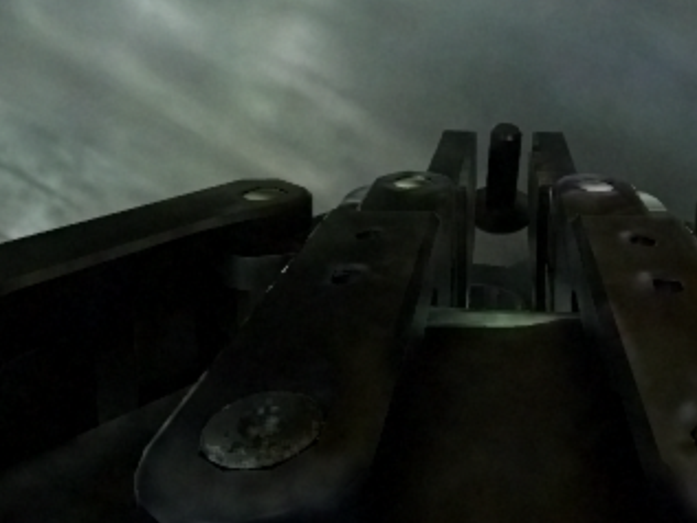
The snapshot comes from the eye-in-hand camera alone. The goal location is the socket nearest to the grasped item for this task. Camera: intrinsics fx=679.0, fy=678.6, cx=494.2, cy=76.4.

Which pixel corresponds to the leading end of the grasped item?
(498, 223)
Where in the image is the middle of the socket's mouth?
(481, 303)
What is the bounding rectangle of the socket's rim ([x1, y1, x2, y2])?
[441, 286, 520, 322]
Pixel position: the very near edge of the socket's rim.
(479, 322)
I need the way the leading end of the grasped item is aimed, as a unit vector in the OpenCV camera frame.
[-0.06, 0.91, 0.41]
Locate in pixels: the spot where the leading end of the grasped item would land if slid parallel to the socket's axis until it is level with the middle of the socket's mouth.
(492, 303)
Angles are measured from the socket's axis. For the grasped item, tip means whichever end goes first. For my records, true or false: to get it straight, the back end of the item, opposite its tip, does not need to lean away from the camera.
False
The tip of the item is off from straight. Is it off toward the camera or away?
away
